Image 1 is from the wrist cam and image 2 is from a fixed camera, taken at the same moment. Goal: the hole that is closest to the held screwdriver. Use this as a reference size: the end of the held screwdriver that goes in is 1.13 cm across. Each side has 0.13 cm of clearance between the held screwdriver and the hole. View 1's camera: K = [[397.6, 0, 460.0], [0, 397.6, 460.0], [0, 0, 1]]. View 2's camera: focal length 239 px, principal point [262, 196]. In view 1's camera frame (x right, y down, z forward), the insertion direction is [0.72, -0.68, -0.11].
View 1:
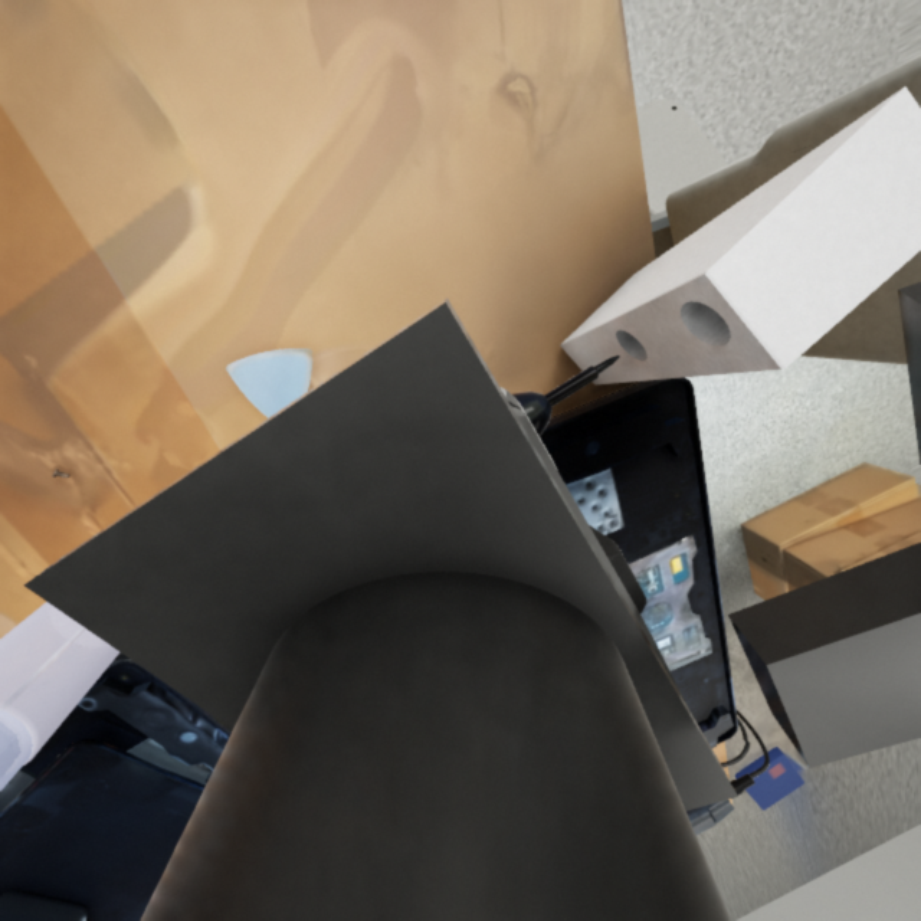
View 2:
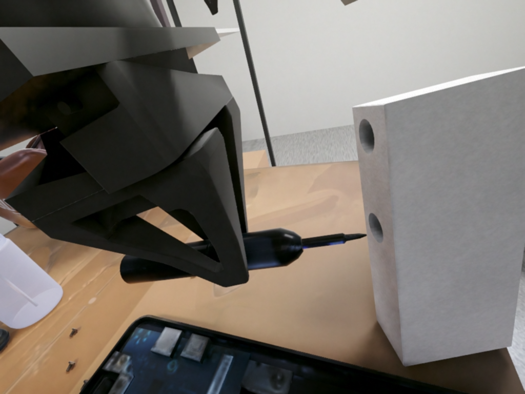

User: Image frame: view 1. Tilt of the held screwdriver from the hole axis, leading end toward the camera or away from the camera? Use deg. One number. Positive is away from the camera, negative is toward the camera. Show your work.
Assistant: If it were straight, the held screwdriver would be seen about 71° from end-on
It's seen about 70° from end-on
Its back end leans 71 - 70 = 1° toward the camera, so its leading end points away from the camera
Answer: 1
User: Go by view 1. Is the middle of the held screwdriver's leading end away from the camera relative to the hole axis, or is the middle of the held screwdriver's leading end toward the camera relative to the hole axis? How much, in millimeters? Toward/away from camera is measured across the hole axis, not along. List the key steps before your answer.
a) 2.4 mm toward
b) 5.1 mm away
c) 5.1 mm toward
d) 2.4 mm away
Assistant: View 1: leading end at [619, 356], hole at [631, 345]
View 2: leading end at [366, 234], hole at [375, 227]
Let g be the gap along the axis, d the offset away from view 1's camera, and s the offset downward in view 1
s ≈ -0.2 mm
In view 1 it looks 4.9 mm out along the axis: 0.93 g + 0.36 d = 4.9
In view 2 it looks 2.2 mm across the axis (down is positive): 0.94 d + 0.34 s = 2.2
Solving: g = 4.3 mm, d = 2.4 mm
Answer: d
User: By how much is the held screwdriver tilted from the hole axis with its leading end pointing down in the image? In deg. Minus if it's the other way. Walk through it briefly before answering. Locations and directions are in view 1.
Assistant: Leading end at [619, 356]
30 mm back along its center line: [544, 403]
If it were straight, that would be at [554, 416]
The difference has a component of 16.1 px up in the image
At about 2.82 px/mm, that's 16.1 / 2.82 = 5.7 mm
Its back end leans asin(5.7 / 30) = 11° that way, so its leading end points down in the image
Answer: 11
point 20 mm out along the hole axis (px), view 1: [586, 386]
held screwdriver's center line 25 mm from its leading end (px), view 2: [311, 242]
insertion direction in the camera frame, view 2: [0.97, -0.23, -0.06]
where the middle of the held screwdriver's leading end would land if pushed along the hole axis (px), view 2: [376, 232]
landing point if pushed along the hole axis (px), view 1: [628, 347]
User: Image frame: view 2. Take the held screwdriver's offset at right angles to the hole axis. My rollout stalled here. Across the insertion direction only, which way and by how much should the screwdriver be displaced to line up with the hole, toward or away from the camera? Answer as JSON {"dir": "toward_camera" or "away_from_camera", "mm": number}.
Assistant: {"dir": "toward_camera", "mm": 1.0}
